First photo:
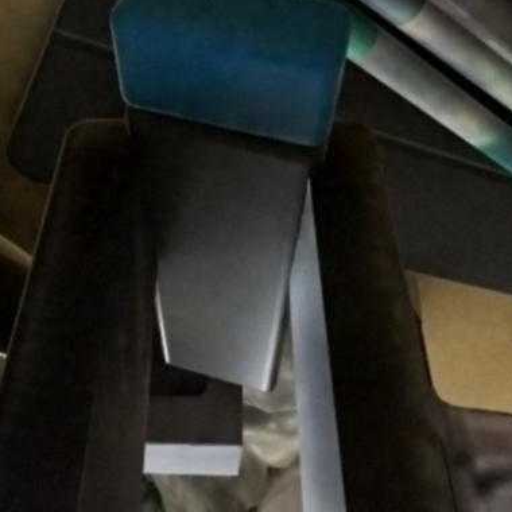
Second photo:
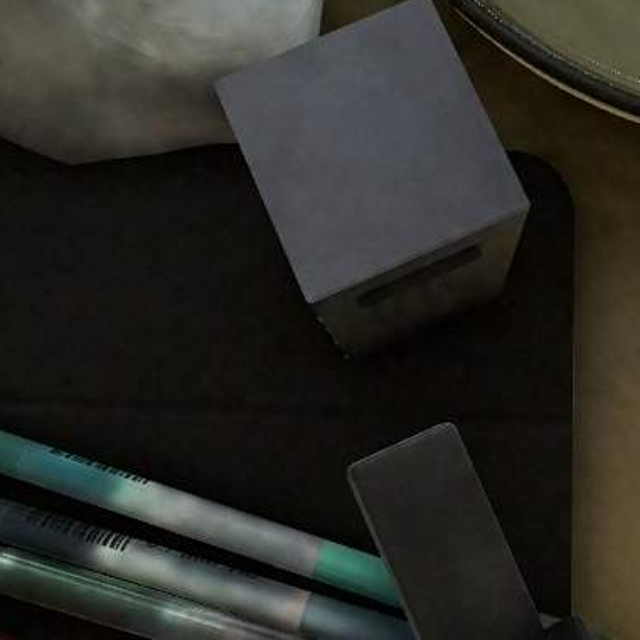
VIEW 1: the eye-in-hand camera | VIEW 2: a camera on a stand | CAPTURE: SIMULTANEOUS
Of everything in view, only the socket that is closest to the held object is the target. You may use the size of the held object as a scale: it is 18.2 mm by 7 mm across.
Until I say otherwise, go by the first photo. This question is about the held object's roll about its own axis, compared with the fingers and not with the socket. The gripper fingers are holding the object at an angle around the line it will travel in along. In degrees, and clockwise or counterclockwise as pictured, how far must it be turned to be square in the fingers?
14 degrees, counterclockwise
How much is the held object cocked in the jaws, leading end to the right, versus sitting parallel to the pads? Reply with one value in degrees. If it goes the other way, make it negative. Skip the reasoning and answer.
-1
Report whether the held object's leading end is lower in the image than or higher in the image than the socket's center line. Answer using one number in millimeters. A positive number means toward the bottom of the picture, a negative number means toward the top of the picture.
6
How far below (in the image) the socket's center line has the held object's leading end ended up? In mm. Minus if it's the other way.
6
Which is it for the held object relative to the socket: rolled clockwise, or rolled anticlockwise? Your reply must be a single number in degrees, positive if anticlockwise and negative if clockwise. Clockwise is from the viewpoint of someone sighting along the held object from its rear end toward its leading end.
-15
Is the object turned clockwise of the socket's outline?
Yes.
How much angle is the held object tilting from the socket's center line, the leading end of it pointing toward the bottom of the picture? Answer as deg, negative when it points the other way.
5
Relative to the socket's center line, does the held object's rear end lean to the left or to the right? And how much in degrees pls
0°
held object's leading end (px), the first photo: (222, 359)
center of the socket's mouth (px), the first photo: (147, 361)
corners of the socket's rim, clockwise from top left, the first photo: (92, 329), (208, 331), (206, 396), (84, 393)
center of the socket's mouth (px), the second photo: (420, 276)
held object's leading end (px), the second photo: (397, 443)
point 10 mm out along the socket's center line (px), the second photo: (445, 330)
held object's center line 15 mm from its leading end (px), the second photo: (436, 533)
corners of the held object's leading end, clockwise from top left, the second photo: (341, 468), (442, 422), (454, 418), (349, 466)
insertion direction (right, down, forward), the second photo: [-0.41, -0.90, 0.18]
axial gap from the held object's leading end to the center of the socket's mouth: 24 mm
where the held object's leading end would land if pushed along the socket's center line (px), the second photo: (337, 304)
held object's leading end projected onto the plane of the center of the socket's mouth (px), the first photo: (222, 395)
